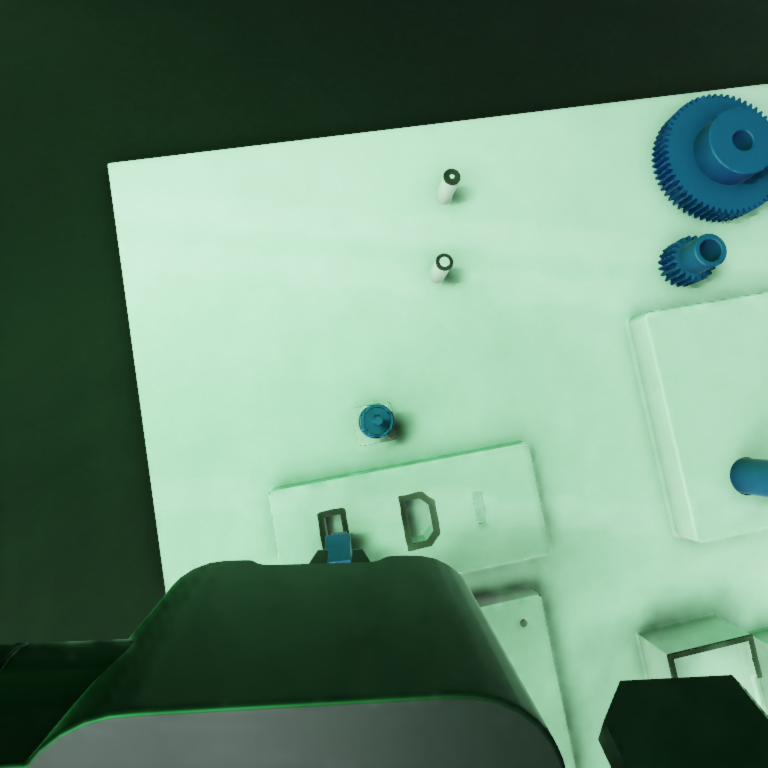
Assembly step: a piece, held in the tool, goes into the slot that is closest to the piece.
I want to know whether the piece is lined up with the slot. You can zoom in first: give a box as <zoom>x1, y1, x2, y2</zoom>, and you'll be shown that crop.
<zoom>260, 470, 390, 600</zoom>
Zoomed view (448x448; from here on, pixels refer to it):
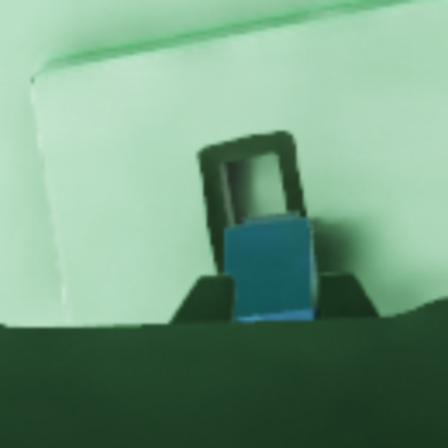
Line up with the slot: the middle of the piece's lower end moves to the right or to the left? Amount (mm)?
2.6 mm left
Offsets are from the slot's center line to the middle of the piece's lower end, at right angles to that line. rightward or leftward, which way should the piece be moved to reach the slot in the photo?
leftward
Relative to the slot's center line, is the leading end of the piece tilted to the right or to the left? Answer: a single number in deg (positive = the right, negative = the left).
1
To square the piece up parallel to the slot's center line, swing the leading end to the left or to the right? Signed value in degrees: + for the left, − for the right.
1
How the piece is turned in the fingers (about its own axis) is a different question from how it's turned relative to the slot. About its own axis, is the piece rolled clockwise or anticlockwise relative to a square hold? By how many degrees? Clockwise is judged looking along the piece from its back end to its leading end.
6° anticlockwise
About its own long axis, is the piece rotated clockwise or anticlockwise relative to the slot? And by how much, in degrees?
3° clockwise
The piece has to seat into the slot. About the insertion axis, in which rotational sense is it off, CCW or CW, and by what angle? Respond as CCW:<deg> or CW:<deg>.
CW:3
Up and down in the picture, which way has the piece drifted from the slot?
Down
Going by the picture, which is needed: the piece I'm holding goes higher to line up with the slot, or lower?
higher
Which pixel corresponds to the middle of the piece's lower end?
(280, 291)
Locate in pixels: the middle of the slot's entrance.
(260, 236)
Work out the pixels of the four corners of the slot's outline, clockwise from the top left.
(217, 163), (277, 151), (303, 309), (243, 322)
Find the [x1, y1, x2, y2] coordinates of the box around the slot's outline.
[217, 151, 303, 322]
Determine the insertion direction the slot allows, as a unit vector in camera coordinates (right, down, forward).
[-0.08, 0.10, 0.99]
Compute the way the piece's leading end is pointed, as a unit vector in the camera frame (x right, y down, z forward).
[-0.06, 0.08, 0.99]
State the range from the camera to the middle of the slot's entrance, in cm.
20.8 cm
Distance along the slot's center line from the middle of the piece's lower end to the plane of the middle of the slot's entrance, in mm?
Hard to tell from nearly end-on: roughly 1 to 23 mm. A look from the side would help.
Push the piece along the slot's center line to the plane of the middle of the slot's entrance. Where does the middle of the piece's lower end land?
(281, 276)
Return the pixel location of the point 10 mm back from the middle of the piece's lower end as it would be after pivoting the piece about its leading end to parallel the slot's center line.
(278, 315)
